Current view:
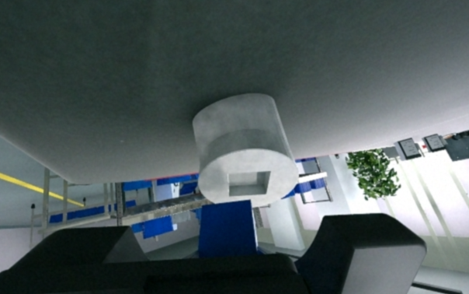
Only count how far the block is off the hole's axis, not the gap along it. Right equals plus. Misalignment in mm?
-22 mm
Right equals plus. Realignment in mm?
22 mm
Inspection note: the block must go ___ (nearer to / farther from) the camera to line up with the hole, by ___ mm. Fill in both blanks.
Farther from, 4 mm
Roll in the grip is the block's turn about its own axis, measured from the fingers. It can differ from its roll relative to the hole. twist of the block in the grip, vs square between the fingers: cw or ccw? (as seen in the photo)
ccw
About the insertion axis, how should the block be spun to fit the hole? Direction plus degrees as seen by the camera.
CW 8°
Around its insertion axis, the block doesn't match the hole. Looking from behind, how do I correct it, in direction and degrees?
Clockwise by 8°
